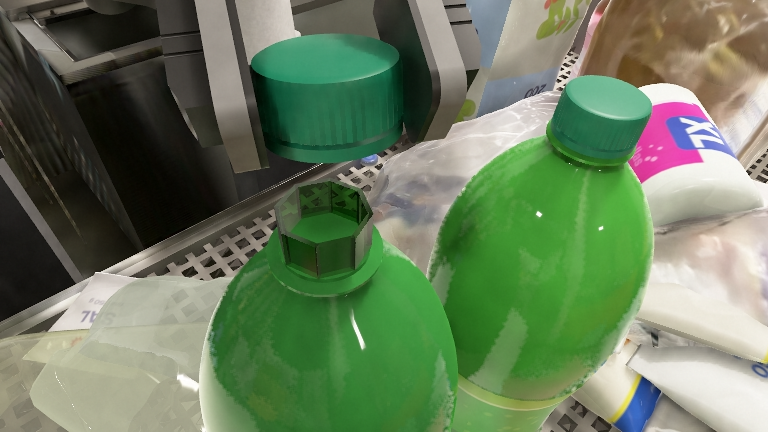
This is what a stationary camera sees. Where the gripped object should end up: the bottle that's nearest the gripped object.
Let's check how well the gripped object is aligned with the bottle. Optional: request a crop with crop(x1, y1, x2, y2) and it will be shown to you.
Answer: crop(160, 30, 510, 380)
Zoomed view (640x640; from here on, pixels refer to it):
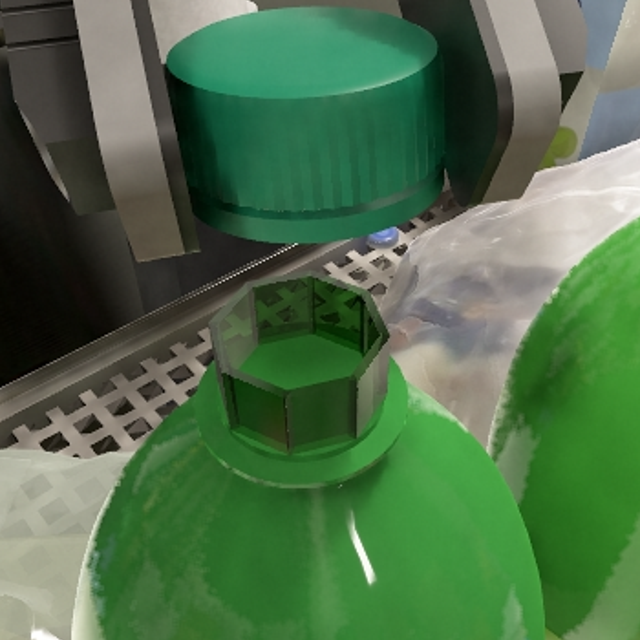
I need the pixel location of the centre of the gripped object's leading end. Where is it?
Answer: (315, 178)
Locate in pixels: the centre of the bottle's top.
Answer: (299, 329)
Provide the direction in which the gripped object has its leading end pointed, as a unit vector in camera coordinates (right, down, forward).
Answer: [0.02, 0.80, 0.60]
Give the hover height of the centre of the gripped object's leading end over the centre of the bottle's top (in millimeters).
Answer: 27 mm
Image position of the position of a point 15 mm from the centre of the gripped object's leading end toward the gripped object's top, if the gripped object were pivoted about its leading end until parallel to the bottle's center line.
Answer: (311, 63)
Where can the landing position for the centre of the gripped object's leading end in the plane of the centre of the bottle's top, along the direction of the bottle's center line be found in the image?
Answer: (320, 333)
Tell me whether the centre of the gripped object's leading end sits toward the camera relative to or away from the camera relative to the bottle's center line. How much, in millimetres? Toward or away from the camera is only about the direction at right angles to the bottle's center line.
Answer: Toward, 1 mm
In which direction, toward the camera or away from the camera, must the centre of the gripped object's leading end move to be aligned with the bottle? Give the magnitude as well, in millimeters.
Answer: Away, 1 mm
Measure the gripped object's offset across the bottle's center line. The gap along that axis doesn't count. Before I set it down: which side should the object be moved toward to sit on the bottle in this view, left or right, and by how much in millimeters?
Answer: Left, 3 millimeters
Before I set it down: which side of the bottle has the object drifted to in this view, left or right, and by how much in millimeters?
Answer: Right, 3 millimeters
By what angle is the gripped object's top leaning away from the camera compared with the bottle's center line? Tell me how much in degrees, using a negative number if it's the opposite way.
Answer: 9
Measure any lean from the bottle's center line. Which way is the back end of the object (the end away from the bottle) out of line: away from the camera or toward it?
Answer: Away from the camera
